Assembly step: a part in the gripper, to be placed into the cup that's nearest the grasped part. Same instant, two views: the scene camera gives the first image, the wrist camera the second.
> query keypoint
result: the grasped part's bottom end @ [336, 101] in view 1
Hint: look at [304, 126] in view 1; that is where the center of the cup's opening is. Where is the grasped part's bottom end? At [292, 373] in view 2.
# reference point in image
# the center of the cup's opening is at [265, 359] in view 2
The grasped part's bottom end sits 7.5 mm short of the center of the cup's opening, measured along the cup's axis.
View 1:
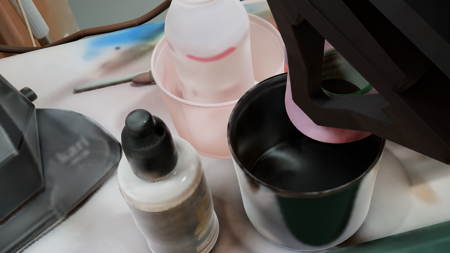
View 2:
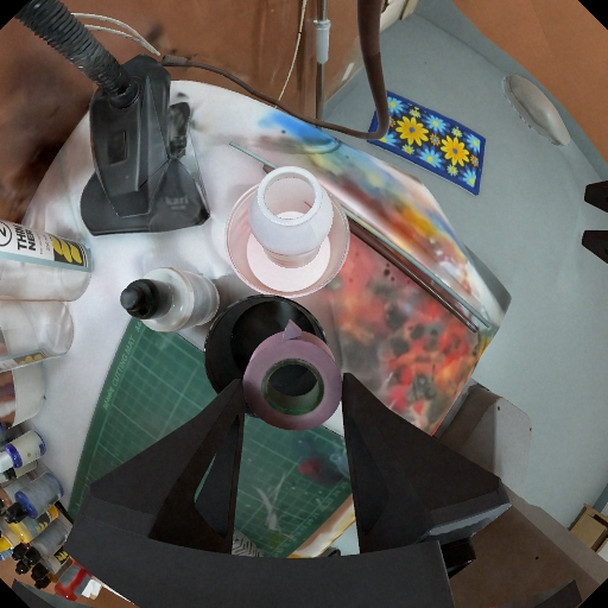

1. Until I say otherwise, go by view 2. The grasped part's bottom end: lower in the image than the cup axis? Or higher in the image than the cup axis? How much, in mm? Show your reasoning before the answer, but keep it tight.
Leading end at [292, 373], cup at [265, 359]
Gap along the axis ≈ 7.5 mm
Pushed straight in, it lands at [292, 369]
Its miss has a component of 10.0 px down in the image
Scale that way ≈ 1.94 px/mm
Offset = 10.0 / 1.94 = 5.2 mm
Answer: 5.2 mm lower
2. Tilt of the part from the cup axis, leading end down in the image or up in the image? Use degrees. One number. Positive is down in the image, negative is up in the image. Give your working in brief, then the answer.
Leading end at [292, 373]
10 mm back along its center line: [292, 380]
If it were straight, that would be at [292, 379]
The difference has a component of 1.6 px down in the image
At about 2.16 px/mm, that's 1.6 / 2.16 = 0.7 mm
Its tail end leans asin(0.7 / 10) = 4° that way, so its leading end points up in the image
Answer: -4
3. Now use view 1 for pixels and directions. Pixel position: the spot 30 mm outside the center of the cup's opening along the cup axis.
[304, 76]
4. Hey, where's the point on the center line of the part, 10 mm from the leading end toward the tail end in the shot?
[338, 85]
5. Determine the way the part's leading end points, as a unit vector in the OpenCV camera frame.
[0.07, 0.57, 0.82]
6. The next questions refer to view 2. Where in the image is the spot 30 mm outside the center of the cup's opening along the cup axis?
[257, 375]
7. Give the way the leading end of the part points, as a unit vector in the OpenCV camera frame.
[-0.03, -0.09, 1.00]
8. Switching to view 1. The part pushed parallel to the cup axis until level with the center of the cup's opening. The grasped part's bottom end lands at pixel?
[335, 113]
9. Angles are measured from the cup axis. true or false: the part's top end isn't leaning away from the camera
true
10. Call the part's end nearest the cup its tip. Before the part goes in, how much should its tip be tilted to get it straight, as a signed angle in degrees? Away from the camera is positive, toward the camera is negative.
-3°
